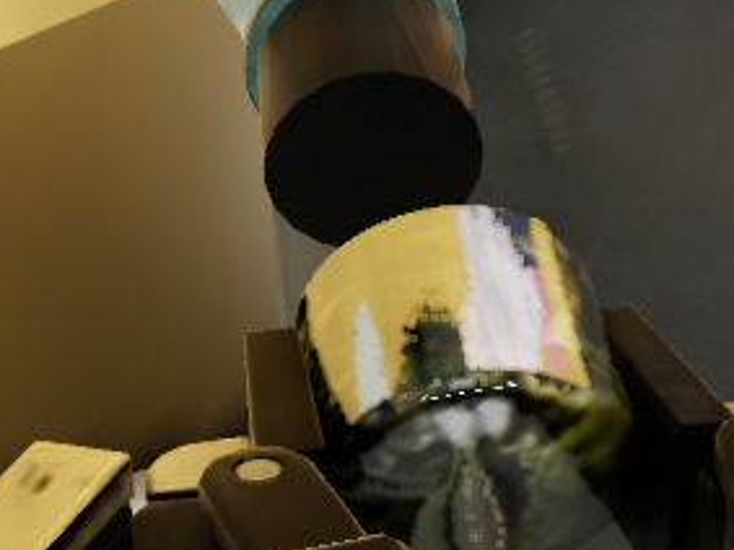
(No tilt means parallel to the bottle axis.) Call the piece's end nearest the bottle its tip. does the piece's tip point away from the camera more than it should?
no
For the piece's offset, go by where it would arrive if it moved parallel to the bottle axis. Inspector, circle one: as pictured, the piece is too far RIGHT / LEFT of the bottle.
Right
